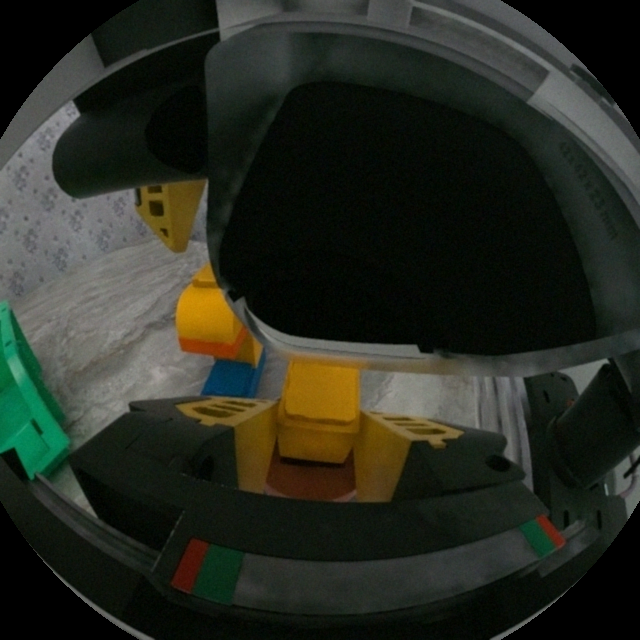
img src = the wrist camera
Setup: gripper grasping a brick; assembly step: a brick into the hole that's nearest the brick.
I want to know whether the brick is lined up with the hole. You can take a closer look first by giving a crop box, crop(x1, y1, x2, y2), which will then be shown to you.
crop(220, 350, 400, 530)
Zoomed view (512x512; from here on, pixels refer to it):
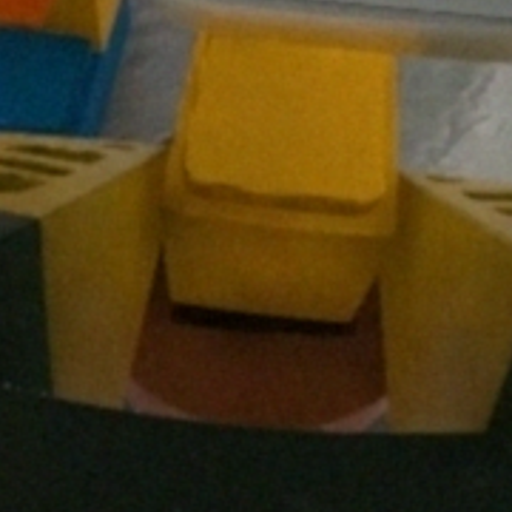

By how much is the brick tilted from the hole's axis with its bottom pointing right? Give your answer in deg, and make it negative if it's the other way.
-1

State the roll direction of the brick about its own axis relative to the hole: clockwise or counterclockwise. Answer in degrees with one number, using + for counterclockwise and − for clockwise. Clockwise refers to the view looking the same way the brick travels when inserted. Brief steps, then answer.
Across its bottom, its midline runs from (185, 223) to (354, 244)
Matched to the hole, that would run from (184, 227) to (354, 239)
So it's rolled about 3° clockwise
Answer: -3

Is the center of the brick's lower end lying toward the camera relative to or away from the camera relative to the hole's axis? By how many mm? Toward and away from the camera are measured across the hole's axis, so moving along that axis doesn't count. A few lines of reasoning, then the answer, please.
Bottom at (270, 235), hole at (266, 254)
Gap along the axis ≈ 4.2 mm
Pushed straight in, it lands at (268, 246)
Its miss has a component of 8.7 px away from the camera
Scale that way ≈ 4.43 px/mm
Offset = 8.7 / 4.43 = 2.0 mm
Answer: away, 2.0 mm

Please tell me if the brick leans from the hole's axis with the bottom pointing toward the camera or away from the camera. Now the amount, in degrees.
away, 7 deg

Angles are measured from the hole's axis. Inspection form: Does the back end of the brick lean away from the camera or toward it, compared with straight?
The back end leans 7° toward the camera.
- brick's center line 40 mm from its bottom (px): (289, 121)
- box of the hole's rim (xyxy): [170, 179, 355, 335]
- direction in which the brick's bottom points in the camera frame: [-0.08, 0.76, 0.65]
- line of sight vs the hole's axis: 29 deg
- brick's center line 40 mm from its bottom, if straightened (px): (288, 95)
